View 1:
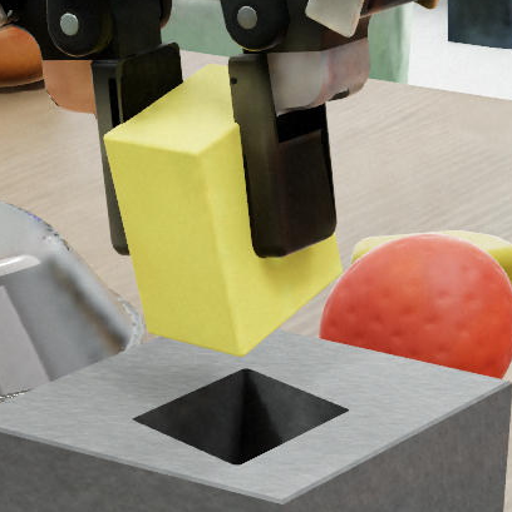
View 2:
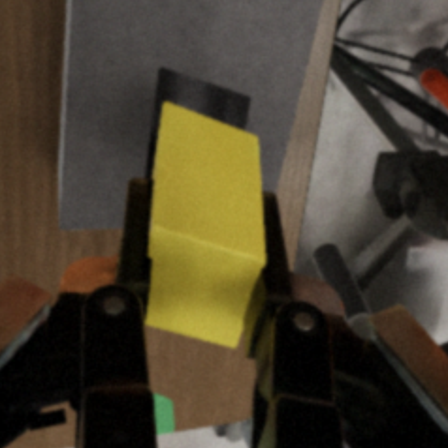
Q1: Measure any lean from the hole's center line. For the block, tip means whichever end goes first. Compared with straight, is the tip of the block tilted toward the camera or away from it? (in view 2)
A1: The tip is tilted 7° toward the camera.

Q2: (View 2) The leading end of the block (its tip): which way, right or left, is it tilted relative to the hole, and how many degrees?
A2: Right, 13°

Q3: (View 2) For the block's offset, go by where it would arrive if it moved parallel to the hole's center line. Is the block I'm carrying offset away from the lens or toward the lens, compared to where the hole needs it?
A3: It's offset toward the lens.

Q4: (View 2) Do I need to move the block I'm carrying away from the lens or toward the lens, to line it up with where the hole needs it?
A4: I need to move it away from the lens.

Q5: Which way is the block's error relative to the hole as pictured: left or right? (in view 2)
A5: Left

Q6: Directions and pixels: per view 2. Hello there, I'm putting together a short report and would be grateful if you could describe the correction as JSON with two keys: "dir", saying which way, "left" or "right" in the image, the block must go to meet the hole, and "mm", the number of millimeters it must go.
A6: {"dir": "right", "mm": 1.1}
